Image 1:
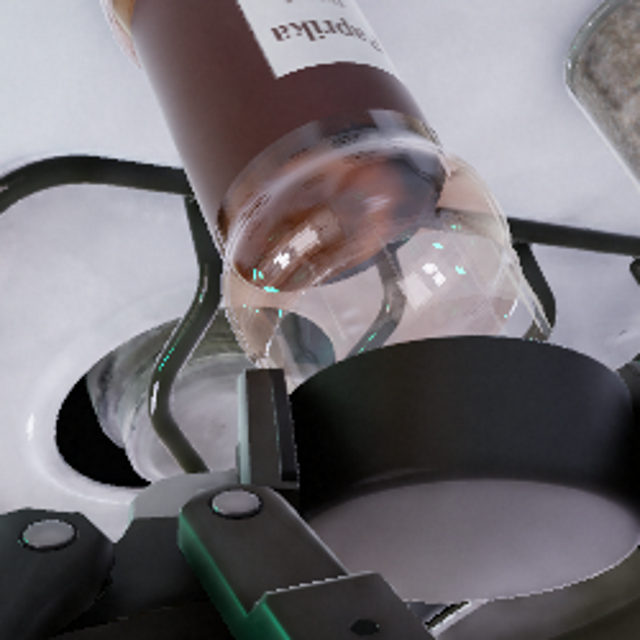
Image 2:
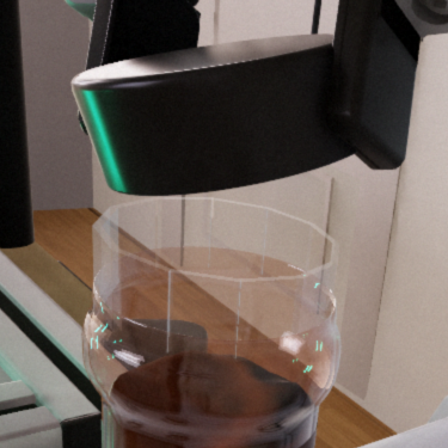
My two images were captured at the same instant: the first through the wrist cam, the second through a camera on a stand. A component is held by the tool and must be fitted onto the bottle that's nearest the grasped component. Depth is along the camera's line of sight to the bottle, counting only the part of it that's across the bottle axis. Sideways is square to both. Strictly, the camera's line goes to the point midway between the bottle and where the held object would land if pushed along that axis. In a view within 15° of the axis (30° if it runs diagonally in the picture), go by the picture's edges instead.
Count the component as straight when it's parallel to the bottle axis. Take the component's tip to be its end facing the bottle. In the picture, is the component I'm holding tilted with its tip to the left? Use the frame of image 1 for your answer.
No

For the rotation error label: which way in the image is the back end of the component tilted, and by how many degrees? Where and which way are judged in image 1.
Left, 20°

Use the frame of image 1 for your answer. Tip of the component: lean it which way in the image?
Left

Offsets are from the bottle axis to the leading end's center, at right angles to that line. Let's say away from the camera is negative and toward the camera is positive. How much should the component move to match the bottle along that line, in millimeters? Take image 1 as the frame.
-9.2 mm

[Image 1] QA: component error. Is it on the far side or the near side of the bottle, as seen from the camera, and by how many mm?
Near side, 9.2 mm
